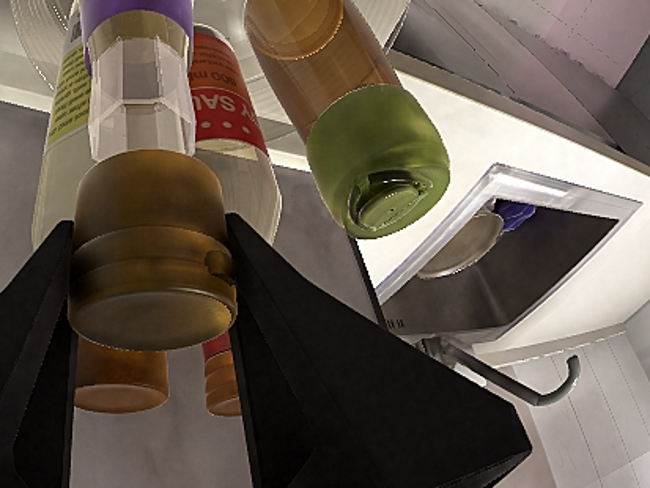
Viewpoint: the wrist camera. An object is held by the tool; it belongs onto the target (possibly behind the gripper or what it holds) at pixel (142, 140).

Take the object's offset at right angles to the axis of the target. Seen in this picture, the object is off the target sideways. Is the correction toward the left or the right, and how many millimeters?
Toward the left, 0.9 mm
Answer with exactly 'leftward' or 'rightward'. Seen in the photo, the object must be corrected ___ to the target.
leftward
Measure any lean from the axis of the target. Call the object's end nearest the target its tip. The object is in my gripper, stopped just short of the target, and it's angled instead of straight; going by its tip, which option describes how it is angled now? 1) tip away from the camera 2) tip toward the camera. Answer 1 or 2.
2
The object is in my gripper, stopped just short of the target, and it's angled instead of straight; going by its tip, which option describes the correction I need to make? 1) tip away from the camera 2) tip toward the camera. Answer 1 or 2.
1
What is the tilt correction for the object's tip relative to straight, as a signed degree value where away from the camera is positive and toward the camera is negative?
+4°
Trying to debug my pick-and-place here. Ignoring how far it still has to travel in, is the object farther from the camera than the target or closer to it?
Farther
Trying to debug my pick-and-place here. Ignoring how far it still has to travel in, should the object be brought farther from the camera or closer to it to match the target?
Closer
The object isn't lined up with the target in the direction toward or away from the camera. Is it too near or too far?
Too far
